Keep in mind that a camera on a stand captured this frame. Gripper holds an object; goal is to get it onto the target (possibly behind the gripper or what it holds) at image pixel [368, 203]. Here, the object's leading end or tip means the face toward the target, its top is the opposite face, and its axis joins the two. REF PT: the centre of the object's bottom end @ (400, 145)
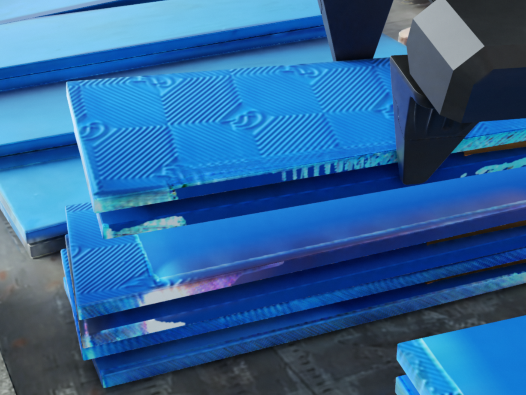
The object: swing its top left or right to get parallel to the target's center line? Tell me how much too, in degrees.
6° left
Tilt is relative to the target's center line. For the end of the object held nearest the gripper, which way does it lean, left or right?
right
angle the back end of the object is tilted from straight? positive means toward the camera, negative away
+7°
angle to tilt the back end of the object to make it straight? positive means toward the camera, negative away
-7°
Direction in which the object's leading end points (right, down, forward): [-0.08, 0.78, 0.63]
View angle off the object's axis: 55°
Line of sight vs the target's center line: 58°
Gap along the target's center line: 32 mm
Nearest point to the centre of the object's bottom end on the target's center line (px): (371, 143)
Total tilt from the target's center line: 10°
